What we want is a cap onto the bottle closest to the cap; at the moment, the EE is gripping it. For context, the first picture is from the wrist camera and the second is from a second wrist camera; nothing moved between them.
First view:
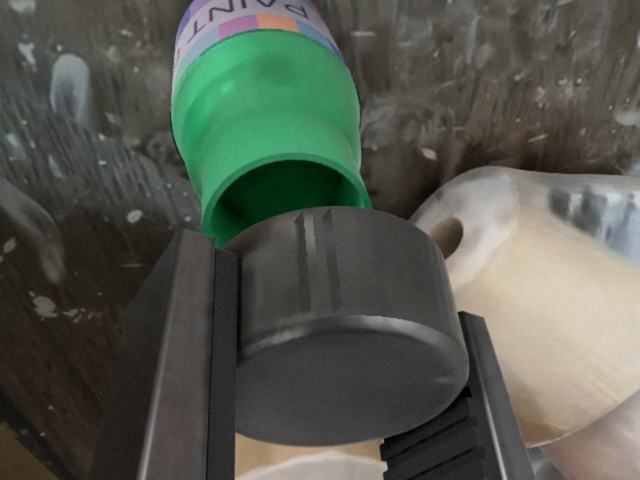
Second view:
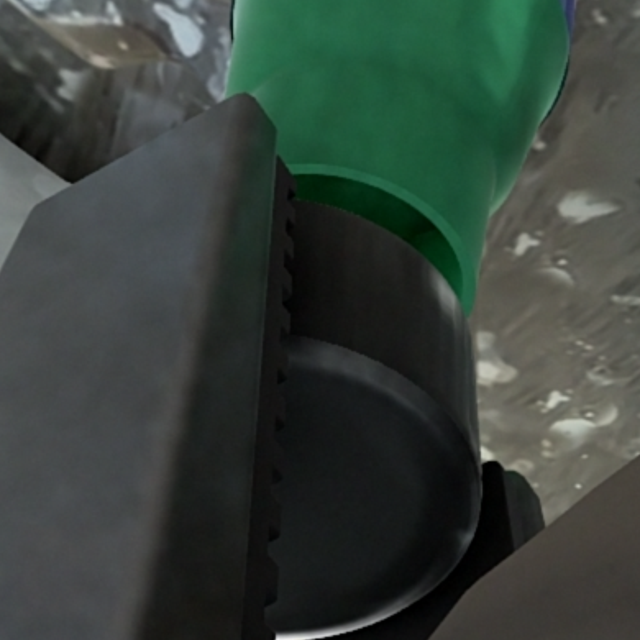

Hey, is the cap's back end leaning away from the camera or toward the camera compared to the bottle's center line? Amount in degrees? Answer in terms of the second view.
toward, 10.4°

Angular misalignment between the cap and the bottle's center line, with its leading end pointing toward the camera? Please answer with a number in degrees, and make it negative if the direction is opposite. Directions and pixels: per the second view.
-10.4

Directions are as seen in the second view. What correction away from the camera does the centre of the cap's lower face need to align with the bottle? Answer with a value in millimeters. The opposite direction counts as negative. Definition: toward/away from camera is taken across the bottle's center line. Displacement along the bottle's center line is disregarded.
2

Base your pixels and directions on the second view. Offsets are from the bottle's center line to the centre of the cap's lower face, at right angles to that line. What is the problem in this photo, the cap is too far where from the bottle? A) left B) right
A

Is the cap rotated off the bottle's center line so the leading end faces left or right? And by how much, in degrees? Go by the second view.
left, 7.7°

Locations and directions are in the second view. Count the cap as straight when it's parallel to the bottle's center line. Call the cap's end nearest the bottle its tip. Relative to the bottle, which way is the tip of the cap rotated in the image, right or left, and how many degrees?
Left, 7.7 degrees

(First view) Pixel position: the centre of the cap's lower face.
[325, 288]

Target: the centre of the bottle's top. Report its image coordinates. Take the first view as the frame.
[289, 228]

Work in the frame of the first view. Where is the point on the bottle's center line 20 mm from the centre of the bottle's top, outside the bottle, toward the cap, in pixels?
[306, 312]

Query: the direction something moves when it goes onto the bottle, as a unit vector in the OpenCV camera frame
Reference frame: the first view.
[-0.16, -0.60, 0.78]

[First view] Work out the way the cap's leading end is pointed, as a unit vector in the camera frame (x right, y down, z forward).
[-0.08, -0.76, 0.65]

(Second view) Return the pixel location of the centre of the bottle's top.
[331, 273]

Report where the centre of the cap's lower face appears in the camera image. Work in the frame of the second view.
[270, 360]

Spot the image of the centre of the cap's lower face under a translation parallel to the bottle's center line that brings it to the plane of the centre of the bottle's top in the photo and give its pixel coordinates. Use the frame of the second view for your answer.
[304, 249]

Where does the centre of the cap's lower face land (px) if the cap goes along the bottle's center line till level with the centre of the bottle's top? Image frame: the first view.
[311, 231]
